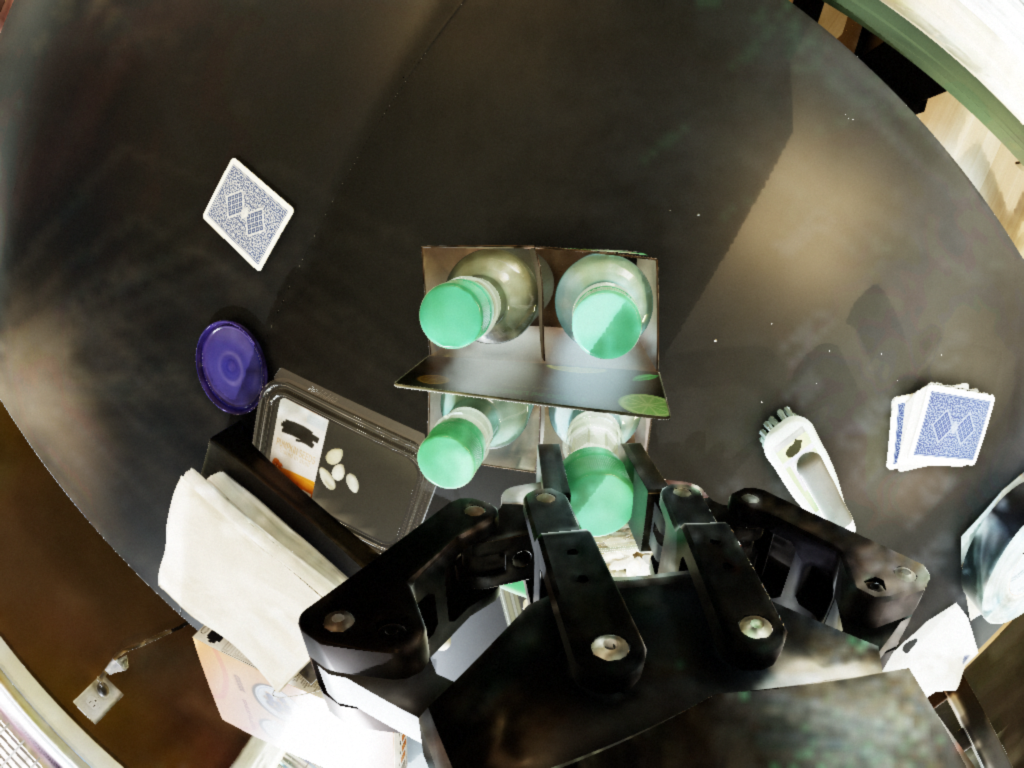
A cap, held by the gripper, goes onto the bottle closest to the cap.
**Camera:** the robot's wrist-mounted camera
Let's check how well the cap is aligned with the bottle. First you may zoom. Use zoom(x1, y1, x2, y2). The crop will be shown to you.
zoom(540, 410, 660, 530)
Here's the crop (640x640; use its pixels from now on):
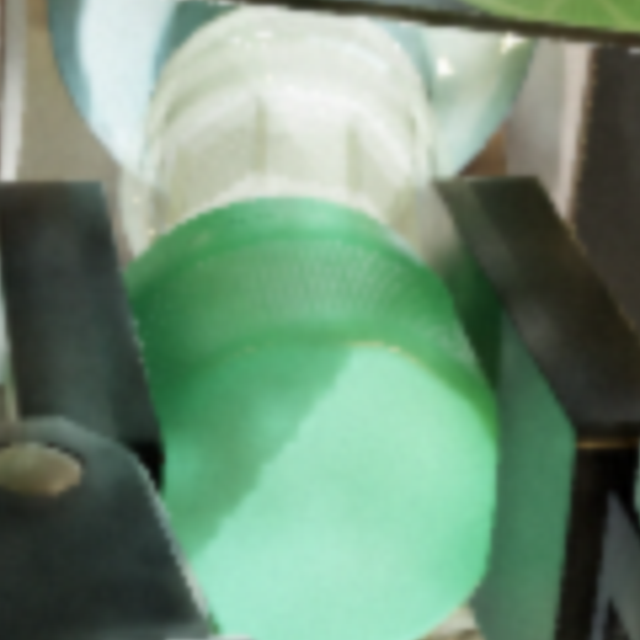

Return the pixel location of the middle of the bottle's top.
(283, 299)

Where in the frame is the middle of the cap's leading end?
(271, 365)

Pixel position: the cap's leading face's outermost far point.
(263, 527)

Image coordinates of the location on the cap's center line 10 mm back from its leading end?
(293, 435)

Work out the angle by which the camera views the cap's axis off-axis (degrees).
27

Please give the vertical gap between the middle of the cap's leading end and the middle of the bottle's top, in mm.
17.0

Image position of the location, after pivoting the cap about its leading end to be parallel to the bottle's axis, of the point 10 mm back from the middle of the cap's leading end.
(267, 438)

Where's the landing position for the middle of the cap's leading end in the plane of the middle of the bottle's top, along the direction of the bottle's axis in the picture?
(276, 258)

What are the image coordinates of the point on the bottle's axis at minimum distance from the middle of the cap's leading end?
(279, 409)

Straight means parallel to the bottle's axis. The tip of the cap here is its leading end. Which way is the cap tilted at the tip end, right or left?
Left

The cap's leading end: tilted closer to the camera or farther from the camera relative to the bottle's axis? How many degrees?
1 degree farther

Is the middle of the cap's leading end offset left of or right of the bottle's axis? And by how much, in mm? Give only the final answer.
0.6 mm left

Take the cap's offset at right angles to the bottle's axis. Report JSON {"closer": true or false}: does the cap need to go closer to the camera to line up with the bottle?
{"closer": false}

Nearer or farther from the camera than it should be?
nearer
